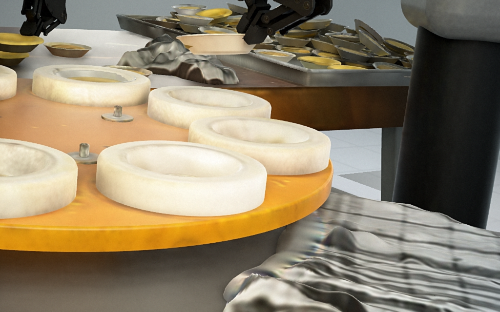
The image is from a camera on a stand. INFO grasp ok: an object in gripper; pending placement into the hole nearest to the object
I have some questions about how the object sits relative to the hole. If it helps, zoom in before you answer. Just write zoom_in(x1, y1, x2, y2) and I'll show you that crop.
zoom_in(110, 0, 290, 180)
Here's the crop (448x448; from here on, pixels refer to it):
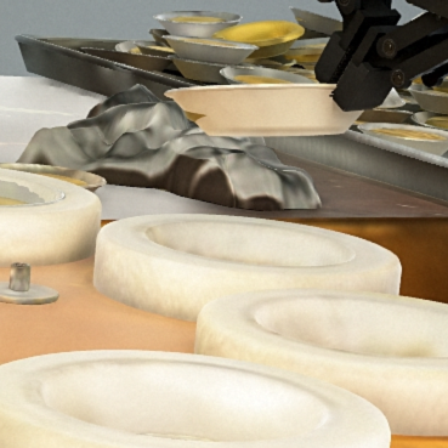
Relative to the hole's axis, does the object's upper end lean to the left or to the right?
left
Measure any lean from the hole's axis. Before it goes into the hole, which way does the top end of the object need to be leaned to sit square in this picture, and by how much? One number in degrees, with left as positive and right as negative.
-7°
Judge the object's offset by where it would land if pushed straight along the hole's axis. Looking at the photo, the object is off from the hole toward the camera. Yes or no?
No
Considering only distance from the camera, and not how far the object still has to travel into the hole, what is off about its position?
It is too far from the camera
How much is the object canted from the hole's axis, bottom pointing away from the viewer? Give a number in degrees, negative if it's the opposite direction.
-9
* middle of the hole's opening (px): (250, 244)
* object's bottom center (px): (275, 134)
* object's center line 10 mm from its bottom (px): (275, 104)
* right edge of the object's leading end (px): (348, 133)
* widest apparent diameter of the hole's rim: 205 px
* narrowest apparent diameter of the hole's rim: 35 px
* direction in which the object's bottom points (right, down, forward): [0.02, 1.00, 0.08]
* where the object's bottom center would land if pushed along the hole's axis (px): (264, 242)
